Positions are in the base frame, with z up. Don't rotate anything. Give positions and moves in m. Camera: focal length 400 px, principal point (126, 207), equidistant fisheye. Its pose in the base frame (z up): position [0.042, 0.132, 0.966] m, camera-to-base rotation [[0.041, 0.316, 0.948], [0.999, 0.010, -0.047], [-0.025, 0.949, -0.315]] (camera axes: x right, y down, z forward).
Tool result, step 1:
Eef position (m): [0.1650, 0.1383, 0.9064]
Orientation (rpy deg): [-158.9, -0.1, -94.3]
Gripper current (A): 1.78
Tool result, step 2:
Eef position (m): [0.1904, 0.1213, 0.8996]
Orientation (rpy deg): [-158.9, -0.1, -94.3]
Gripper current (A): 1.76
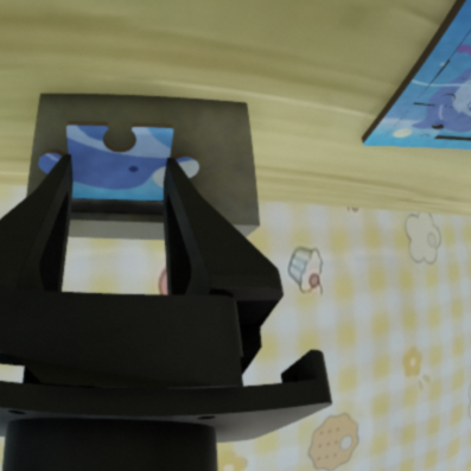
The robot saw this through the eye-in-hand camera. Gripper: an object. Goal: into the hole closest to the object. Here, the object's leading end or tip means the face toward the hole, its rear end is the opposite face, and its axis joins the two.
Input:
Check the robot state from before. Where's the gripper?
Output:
[0.1904, 0.1213, 0.8996]
